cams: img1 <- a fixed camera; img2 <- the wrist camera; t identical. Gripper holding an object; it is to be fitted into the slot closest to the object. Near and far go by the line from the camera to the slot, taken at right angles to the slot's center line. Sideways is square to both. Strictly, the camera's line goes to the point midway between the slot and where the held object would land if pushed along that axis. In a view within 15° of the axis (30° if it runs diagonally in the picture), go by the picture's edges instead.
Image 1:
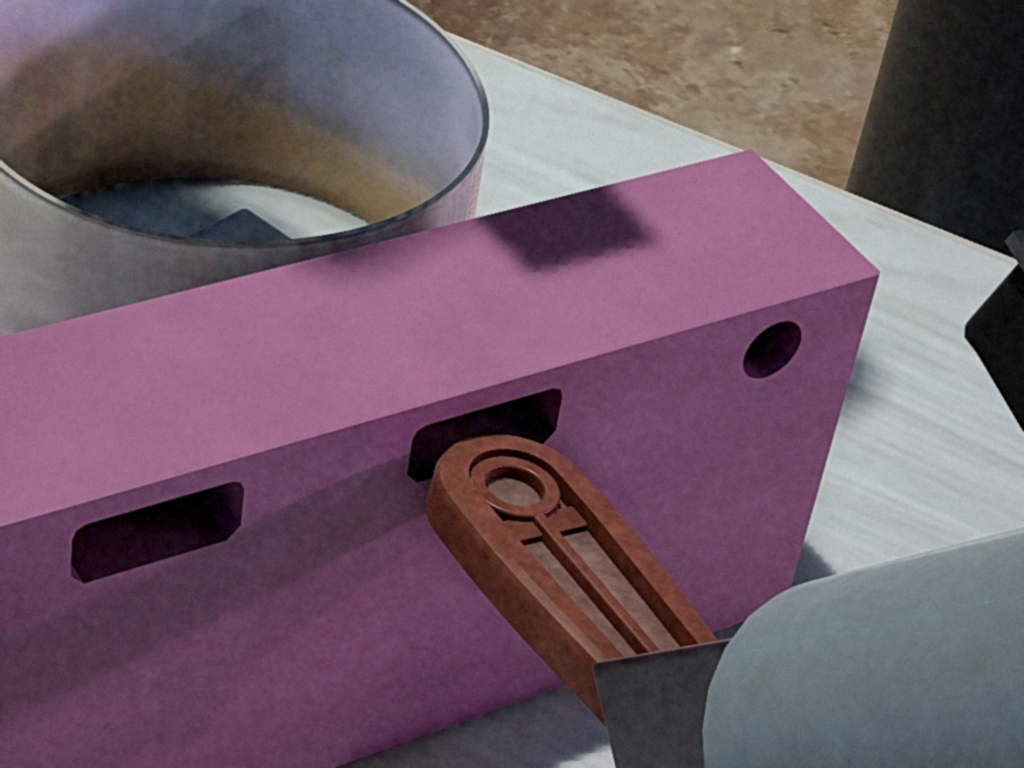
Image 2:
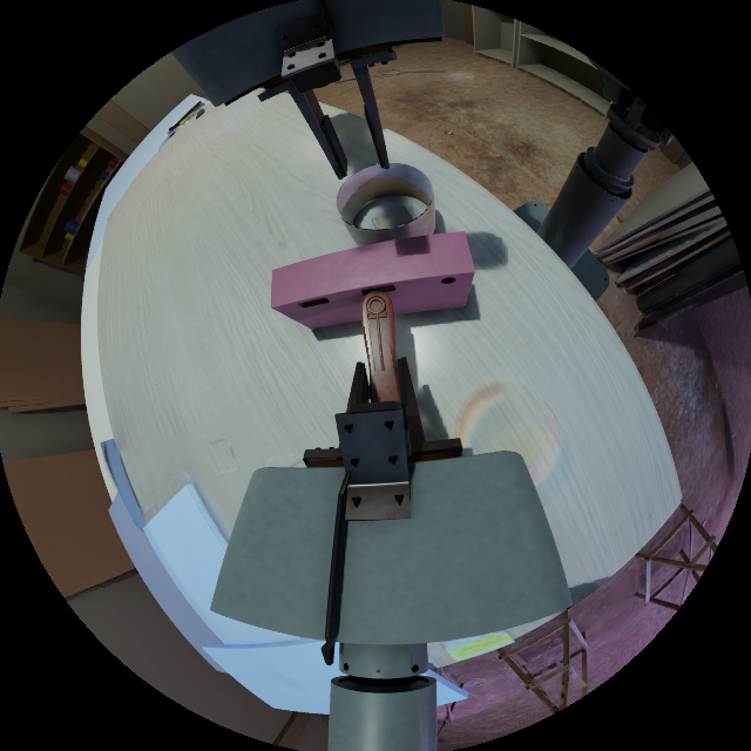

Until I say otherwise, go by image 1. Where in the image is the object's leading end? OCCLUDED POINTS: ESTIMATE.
(467, 453)
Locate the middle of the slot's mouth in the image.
(485, 435)
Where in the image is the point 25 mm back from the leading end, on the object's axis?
(543, 544)
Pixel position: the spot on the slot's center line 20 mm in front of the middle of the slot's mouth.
(545, 507)
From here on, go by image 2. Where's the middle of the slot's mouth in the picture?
(377, 290)
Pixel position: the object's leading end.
(375, 292)
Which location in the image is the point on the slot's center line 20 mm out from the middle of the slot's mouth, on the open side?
(380, 311)
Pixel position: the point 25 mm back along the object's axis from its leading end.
(377, 318)
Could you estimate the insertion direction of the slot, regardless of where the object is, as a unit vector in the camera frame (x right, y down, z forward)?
[-0.09, -0.99, 0.10]
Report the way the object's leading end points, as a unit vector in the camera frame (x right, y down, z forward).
[-0.09, -0.99, 0.10]
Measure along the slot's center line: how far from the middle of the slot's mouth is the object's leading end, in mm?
0 mm
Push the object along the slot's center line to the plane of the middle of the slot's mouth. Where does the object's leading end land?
(375, 292)
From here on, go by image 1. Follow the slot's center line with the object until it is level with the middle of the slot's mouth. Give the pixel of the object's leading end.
(467, 453)
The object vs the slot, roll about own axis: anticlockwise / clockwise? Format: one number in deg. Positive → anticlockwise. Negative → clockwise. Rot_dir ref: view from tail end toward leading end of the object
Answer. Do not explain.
-7
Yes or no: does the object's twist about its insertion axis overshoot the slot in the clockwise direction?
Yes
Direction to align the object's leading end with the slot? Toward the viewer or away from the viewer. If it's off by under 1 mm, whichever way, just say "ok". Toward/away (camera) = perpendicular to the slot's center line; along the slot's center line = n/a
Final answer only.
ok
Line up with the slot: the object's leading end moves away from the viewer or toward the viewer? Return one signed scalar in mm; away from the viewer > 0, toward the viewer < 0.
-1
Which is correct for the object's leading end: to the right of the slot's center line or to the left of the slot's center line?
Left
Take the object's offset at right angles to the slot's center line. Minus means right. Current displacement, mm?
4 mm
